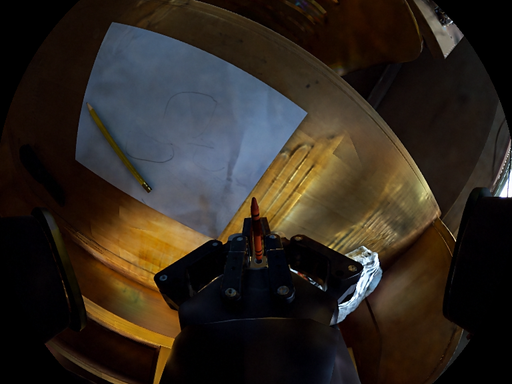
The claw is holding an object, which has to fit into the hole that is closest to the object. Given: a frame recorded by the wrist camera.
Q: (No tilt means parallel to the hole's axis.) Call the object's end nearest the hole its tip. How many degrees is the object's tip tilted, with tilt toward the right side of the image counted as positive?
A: 8°
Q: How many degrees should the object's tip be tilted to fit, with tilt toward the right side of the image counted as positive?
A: -8°
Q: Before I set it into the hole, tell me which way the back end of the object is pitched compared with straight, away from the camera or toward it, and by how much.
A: Toward the camera by 3°
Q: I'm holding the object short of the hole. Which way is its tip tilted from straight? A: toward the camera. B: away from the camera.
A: B
